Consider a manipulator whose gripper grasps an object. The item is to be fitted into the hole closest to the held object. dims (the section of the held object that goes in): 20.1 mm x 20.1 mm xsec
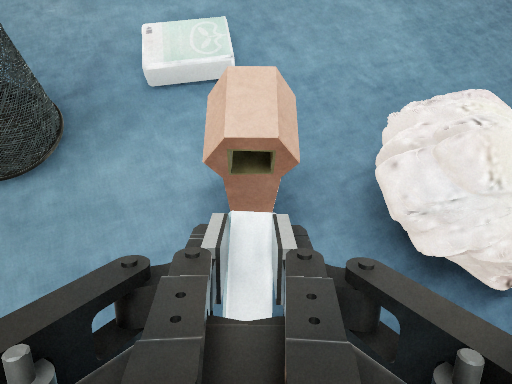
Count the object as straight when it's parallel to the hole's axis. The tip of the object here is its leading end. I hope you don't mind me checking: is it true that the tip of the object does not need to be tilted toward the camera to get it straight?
Yes
